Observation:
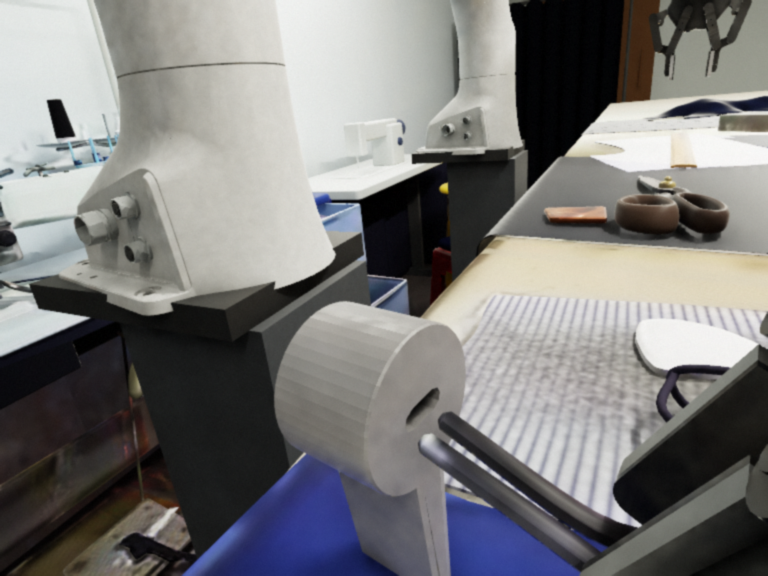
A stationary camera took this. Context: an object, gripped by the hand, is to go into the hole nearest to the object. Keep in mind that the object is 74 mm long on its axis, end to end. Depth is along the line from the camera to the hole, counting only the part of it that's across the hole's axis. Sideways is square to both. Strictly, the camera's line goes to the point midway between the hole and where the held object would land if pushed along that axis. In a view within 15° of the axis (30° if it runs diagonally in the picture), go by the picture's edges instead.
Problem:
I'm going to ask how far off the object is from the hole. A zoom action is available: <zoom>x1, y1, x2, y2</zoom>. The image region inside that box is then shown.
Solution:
<zoom>330, 220, 670, 560</zoom>
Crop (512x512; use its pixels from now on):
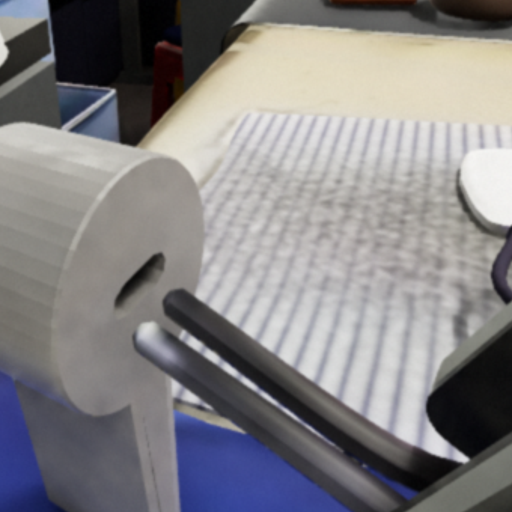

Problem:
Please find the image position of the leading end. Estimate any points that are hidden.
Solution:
(151, 312)

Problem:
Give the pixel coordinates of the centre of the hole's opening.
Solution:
(140, 284)

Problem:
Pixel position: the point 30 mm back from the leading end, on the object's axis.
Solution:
(364, 471)

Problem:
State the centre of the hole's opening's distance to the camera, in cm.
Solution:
10.3 cm

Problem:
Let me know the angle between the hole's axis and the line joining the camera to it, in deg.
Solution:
61.3 degrees

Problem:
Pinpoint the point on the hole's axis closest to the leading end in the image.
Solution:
(168, 295)

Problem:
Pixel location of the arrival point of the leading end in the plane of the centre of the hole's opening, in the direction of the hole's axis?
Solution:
(122, 300)

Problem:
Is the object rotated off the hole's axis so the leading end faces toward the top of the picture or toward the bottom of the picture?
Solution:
up

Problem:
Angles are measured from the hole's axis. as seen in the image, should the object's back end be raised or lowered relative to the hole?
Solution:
it should be raised.

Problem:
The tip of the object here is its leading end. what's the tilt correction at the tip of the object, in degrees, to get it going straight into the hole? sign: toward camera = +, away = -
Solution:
-13.6°

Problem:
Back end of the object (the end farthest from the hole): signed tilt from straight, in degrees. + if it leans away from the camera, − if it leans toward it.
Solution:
13.6°

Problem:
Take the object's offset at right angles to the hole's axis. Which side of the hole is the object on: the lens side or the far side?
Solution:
the lens side
